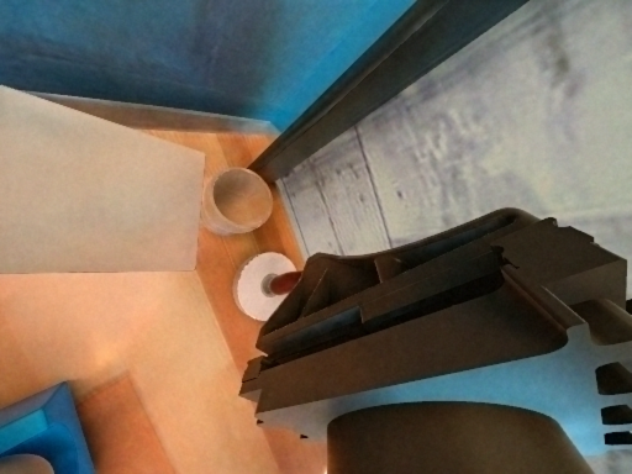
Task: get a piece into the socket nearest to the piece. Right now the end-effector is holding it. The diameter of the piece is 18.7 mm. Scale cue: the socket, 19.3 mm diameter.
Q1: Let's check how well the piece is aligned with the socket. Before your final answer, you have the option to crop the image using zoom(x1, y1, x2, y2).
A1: zoom(200, 220, 330, 350)
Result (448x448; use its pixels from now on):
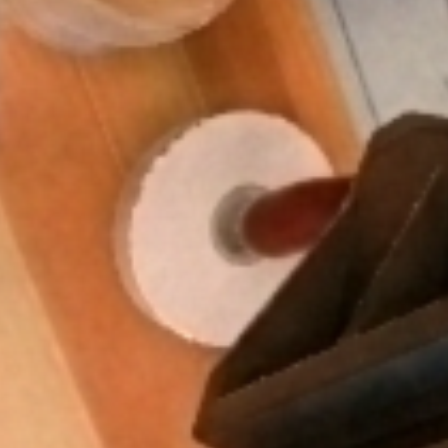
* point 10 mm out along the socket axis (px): (265, 226)
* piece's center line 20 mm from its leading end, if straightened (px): (298, 234)
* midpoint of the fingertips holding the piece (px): (417, 145)
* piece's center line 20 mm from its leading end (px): (307, 215)
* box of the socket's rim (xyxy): [217, 191, 277, 258]
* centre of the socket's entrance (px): (248, 224)
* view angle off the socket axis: 27°
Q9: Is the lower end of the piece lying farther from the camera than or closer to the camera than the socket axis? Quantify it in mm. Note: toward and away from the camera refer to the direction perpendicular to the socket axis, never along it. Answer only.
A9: 2 mm closer
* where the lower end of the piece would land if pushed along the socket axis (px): (241, 226)
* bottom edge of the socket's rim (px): (242, 258)
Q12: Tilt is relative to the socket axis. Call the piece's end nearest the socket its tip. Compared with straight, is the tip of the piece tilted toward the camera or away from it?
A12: The tip is tilted 6° toward the camera.
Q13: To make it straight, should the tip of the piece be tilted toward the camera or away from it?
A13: The tip should be tilted 6° away from the camera.
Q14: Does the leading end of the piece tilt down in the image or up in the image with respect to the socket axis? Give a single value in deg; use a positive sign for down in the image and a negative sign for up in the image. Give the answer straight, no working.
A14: 15
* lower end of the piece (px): (260, 229)
